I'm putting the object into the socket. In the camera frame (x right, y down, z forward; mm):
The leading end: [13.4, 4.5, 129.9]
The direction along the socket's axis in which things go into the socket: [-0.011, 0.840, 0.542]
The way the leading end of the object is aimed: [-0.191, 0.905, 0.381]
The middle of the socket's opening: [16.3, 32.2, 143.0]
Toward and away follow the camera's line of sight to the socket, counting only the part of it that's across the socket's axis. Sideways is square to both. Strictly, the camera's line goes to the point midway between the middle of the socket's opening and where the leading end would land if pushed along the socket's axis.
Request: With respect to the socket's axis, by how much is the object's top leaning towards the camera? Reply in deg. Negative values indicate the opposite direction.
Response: -11

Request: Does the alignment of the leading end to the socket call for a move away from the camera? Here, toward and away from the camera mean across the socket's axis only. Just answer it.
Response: no

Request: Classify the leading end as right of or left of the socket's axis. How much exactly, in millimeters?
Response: left, 4 mm

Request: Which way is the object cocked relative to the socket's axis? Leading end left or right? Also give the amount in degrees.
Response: left, 9°
